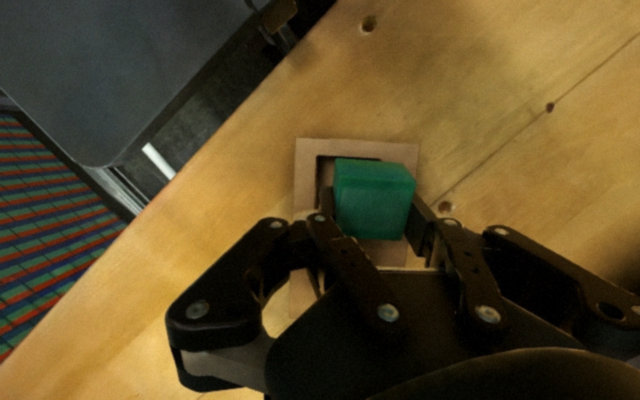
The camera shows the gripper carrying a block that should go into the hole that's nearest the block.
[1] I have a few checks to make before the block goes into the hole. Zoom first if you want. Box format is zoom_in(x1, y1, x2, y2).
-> zoom_in(290, 90, 450, 250)
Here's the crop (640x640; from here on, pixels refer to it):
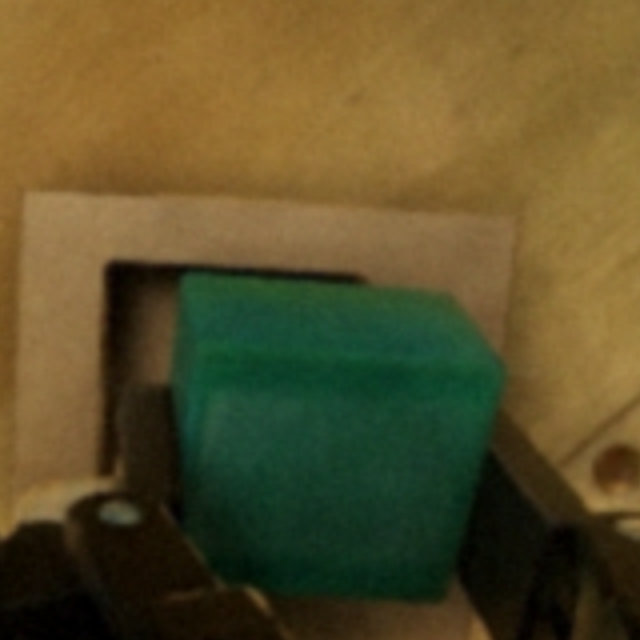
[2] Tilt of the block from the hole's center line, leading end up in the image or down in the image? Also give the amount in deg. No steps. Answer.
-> up, 16.5°
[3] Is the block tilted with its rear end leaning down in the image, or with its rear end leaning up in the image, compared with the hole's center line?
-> down
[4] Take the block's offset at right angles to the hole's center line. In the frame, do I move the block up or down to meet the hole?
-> down
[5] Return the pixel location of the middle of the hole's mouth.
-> (226, 390)
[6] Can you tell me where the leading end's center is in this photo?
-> (297, 395)
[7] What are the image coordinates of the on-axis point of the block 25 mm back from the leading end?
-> (329, 479)
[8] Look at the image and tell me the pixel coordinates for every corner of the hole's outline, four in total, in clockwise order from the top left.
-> (104, 259), (369, 274), (346, 516), (91, 499)
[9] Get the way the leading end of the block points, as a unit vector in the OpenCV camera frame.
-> [-0.03, -0.47, 0.88]
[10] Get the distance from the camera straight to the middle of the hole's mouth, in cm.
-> 18.5 cm
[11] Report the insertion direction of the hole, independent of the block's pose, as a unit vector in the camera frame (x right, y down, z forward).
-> [0.07, -0.21, 0.98]
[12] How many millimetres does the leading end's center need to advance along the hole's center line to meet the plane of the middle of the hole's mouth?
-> Hard to tell when looking along the axis: probably 0 to 15 mm. A look from the side would settle it.
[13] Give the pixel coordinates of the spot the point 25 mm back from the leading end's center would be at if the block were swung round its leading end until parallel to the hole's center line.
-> (314, 428)
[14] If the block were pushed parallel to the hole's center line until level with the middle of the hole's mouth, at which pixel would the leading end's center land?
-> (292, 384)
